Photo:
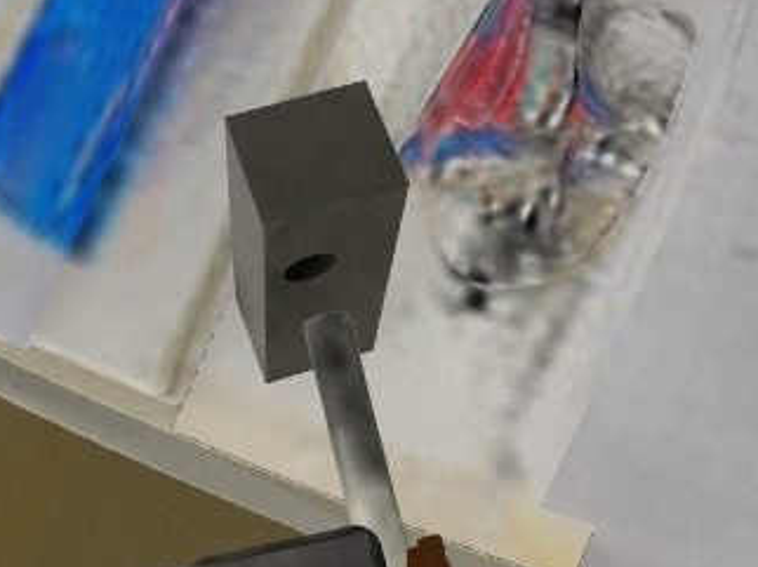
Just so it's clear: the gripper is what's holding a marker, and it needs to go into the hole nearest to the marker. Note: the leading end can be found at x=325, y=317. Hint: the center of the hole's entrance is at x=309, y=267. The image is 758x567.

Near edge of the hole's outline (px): x=305, y=257
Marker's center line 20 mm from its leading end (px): x=350, y=420
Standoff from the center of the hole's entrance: 10 mm
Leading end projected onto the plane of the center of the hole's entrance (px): x=309, y=273
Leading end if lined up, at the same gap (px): x=326, y=312
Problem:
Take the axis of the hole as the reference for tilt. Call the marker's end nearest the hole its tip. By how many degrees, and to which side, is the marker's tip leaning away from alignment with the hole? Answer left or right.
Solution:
7.2 degrees, right
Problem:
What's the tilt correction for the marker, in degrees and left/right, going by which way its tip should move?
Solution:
7.2° left
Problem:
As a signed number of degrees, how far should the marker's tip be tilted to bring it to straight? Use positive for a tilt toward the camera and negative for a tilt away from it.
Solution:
-6.9°
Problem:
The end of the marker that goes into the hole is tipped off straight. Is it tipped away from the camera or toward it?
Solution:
toward
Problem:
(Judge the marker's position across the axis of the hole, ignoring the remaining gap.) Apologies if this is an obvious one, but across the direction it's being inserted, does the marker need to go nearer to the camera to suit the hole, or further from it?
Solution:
nearer
